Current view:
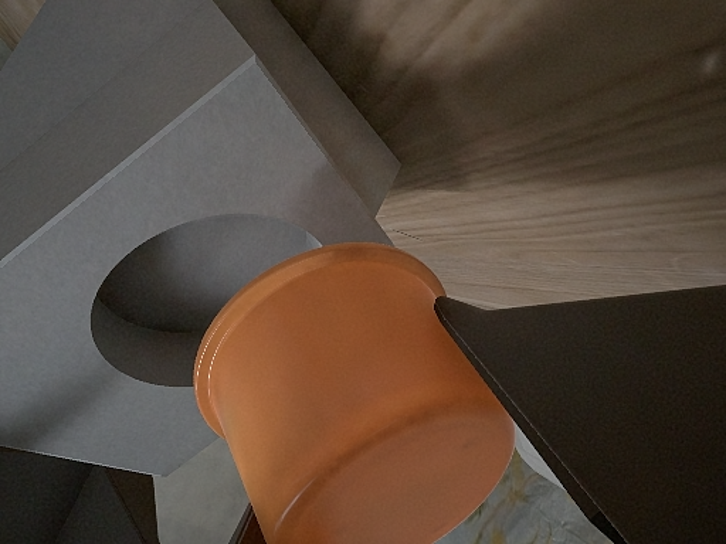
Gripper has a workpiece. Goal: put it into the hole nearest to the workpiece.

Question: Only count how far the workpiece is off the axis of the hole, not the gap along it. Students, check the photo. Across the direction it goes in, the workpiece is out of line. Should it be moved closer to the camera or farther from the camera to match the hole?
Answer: Farther
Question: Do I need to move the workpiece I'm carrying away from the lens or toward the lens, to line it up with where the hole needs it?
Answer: I need to move it away from the lens.
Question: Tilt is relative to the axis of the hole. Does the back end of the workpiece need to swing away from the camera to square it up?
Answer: Yes
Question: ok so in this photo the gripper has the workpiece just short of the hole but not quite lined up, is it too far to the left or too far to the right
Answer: too far to the right
